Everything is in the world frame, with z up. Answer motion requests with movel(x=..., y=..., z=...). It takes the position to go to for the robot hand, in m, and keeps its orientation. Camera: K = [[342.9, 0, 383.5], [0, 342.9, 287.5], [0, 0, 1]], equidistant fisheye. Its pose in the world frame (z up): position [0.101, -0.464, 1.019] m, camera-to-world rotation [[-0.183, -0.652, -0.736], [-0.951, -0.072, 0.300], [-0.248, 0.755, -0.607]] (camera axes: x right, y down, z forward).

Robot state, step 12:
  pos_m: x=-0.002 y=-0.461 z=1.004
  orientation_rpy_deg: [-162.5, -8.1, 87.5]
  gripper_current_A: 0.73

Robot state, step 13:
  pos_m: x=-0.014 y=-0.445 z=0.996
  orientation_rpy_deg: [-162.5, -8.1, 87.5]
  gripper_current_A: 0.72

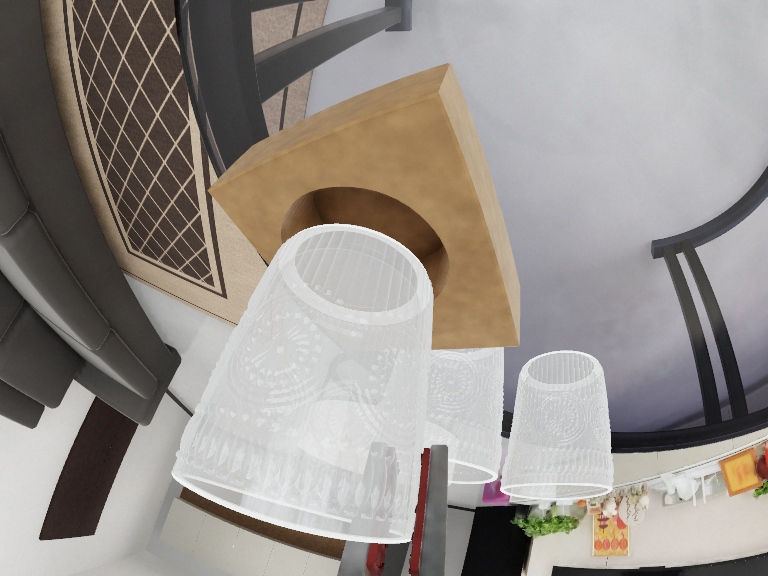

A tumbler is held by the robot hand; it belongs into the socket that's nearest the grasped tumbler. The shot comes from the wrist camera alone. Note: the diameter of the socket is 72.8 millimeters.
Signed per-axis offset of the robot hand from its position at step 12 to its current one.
x=-0.012 y=0.016 z=-0.008
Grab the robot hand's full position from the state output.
x=-0.014 y=-0.445 z=0.996
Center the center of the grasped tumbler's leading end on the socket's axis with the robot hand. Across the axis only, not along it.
movel(x=-0.006, y=-0.449, z=0.996)
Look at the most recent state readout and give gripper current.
0.72 A
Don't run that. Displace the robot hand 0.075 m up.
movel(x=-0.014, y=-0.445, z=1.071)
